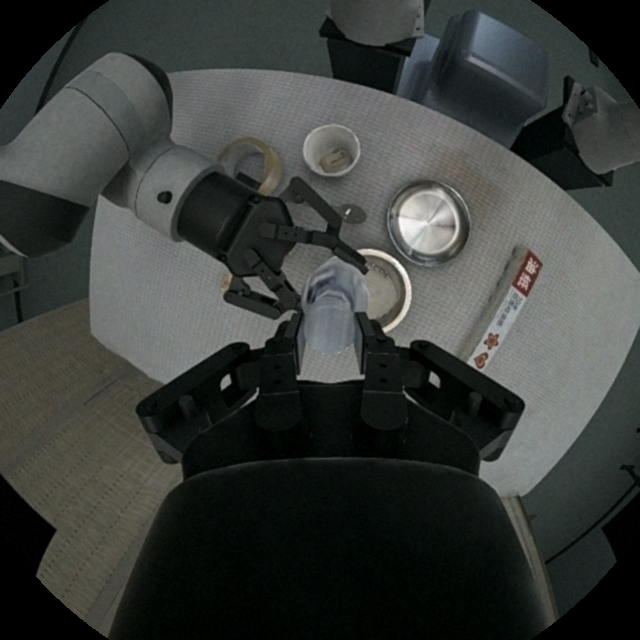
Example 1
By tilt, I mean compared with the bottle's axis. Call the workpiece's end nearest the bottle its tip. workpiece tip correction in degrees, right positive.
7
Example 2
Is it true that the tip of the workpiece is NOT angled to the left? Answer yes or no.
no
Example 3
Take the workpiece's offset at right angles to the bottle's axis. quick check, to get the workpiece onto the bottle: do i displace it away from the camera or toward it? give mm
toward the camera, 2 mm
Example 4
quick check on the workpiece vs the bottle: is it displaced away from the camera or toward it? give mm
away from the camera, 2 mm
